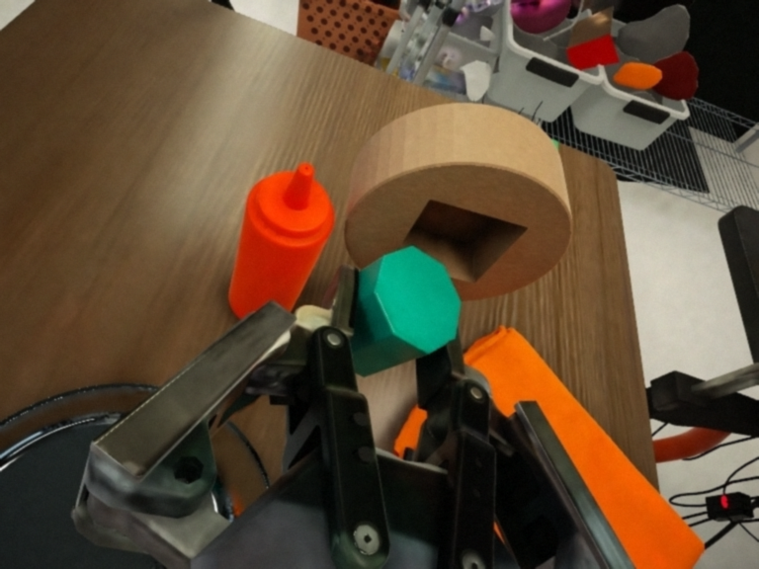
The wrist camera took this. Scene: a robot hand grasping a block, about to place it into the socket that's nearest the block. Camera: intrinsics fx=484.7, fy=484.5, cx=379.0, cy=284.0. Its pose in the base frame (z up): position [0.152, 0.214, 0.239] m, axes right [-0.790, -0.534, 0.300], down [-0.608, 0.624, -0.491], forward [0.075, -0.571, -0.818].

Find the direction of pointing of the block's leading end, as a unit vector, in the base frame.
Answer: [0.39, -0.92, 0.03]
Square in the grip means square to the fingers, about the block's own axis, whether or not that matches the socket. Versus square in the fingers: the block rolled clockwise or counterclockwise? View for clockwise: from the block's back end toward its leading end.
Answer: Clockwise
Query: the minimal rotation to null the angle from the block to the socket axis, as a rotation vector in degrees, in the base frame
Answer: [1, 1, 7]
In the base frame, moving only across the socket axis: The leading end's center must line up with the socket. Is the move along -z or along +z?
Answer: +z
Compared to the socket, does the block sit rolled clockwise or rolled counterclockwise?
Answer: Clockwise
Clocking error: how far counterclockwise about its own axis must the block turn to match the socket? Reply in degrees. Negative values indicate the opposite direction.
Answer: 17.6
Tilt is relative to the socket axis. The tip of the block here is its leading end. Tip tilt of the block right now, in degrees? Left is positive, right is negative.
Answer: -6.7°
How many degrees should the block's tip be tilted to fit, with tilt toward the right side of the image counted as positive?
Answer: -6.7°
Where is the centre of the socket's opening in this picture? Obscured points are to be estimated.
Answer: (454, 246)
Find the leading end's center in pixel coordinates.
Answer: (396, 274)
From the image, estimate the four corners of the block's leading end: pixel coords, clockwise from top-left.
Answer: (351, 281), (410, 243), (447, 266), (385, 299)
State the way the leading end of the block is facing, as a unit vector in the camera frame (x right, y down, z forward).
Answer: [0.19, -0.83, 0.53]
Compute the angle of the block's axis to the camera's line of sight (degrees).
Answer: 56.3
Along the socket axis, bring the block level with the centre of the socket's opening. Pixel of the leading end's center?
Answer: (398, 243)
